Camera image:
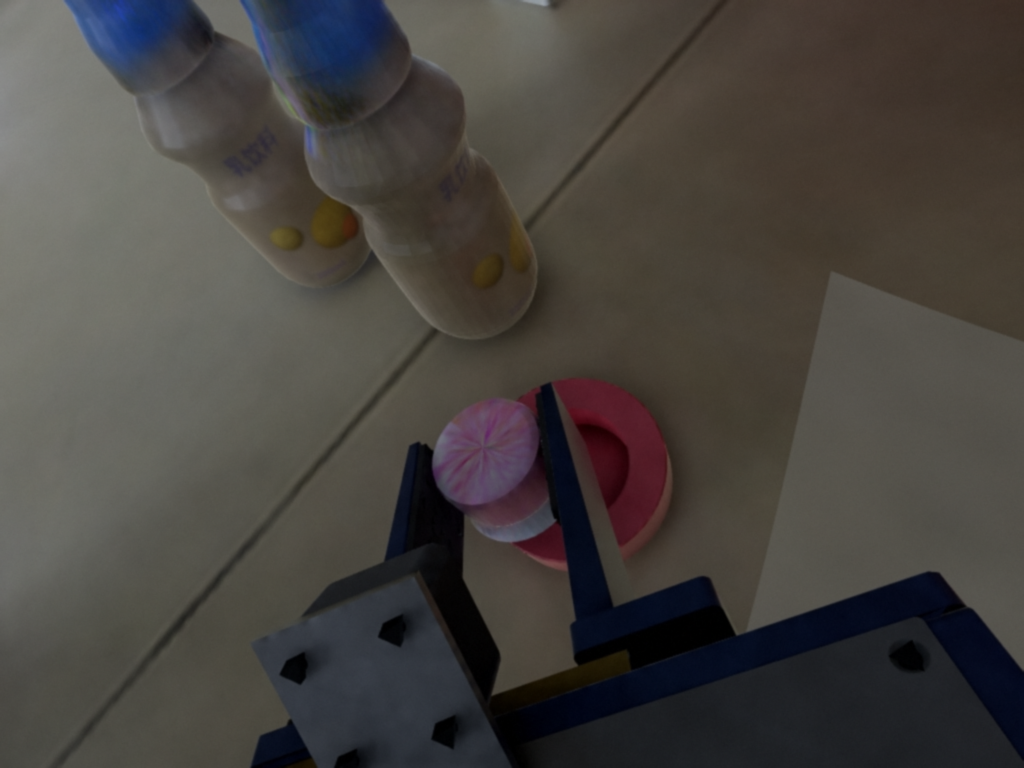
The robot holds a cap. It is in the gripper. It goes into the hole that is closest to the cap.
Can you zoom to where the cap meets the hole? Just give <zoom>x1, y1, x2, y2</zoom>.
<zoom>310, 350, 650, 690</zoom>
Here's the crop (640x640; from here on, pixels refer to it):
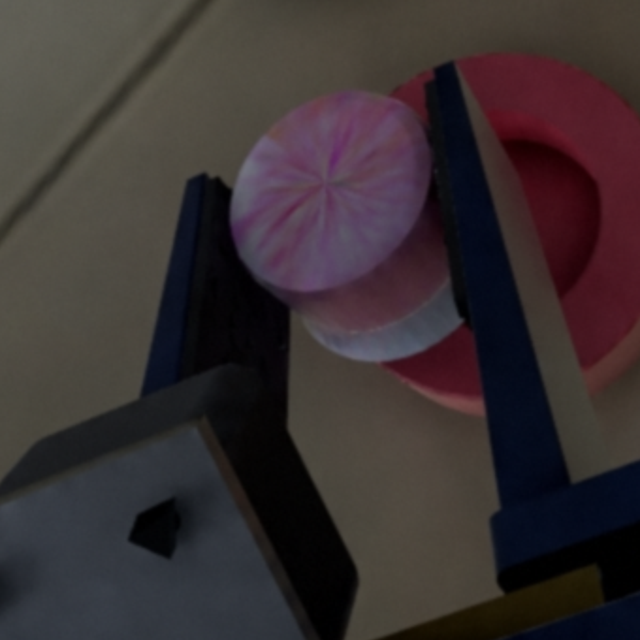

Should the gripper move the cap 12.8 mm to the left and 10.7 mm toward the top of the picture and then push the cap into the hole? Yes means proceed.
No. That move goes the wrong way. Tilt the cap's top 6° to the right and 8° toward the bottom of the picture, pivoting on its lower end. Shift the cap 12.8 mm to the right and 10.7 mm toward the top of the picture. Then guide it straight in.
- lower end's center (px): [391, 250]
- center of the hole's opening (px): [486, 214]
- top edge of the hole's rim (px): [482, 110]
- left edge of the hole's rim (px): [378, 225]
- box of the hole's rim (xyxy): [379, 109, 601, 328]
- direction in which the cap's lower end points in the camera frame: [0.41, 0.53, 0.75]
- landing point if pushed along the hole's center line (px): [420, 277]
